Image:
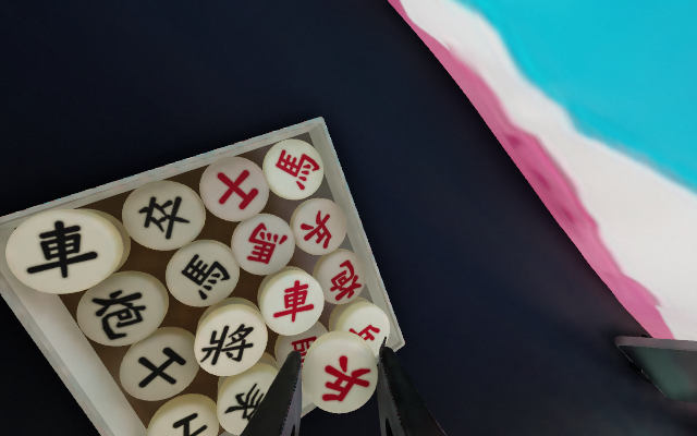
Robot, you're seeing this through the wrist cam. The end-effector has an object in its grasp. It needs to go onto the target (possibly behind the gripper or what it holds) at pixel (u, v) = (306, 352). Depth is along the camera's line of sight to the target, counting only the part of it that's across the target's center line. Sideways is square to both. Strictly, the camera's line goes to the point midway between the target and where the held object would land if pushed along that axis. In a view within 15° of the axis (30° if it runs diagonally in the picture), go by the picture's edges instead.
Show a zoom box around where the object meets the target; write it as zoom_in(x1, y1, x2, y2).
zoom_in(220, 230, 410, 420)
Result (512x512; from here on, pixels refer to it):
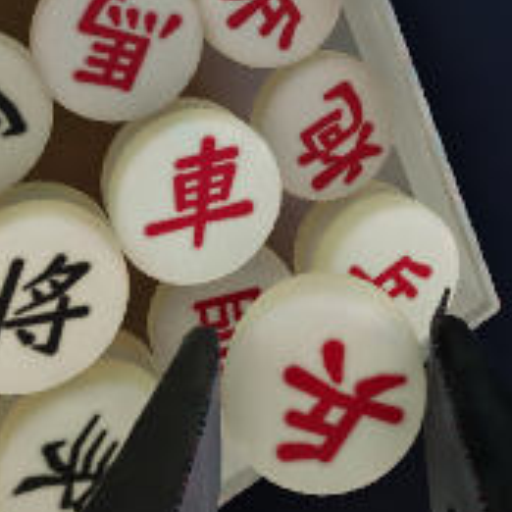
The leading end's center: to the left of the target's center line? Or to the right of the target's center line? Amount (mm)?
Right, 9 mm
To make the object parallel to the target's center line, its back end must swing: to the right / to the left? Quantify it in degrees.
Right, 19°
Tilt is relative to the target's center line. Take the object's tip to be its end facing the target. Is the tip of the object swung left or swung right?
It's swung right.
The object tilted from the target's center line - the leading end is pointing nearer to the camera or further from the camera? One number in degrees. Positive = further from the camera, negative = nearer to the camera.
13
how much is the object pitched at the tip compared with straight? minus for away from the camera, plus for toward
-13°
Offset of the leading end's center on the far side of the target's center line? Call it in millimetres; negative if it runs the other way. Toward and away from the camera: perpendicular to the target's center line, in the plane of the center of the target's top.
-6
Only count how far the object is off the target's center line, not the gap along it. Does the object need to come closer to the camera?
No.
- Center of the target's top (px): (233, 331)
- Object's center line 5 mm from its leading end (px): (323, 381)
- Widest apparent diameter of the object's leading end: 191 px
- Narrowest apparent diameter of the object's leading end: 185 px
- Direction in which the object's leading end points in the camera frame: [-0.02, -0.04, 1.00]
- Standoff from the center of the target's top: 29 mm
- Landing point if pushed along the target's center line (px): (261, 269)
